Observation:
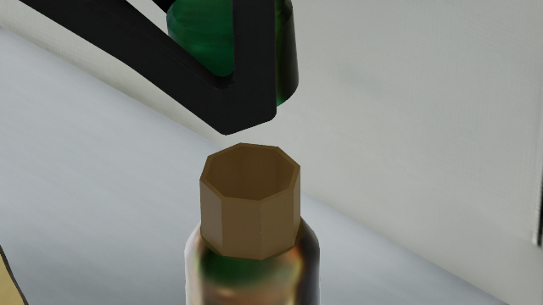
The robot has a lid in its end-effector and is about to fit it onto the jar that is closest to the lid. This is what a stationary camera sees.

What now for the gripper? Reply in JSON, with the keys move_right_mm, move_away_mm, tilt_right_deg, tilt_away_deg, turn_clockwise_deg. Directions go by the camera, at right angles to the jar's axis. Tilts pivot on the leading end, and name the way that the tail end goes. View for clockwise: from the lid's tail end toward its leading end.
{"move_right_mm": 2.5, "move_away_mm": 3.7, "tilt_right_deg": 3, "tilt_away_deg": -4, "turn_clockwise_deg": 0}

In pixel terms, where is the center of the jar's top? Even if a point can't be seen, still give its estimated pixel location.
(249, 172)

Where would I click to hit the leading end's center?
(237, 83)

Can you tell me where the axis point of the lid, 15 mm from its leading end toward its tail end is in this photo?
(231, 32)

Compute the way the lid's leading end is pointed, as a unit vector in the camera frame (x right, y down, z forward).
[0.08, 0.83, 0.55]

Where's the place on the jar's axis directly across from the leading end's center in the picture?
(246, 74)

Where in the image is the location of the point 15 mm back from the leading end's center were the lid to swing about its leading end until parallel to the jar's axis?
(235, 34)

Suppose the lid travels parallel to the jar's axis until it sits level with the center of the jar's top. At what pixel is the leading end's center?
(240, 181)
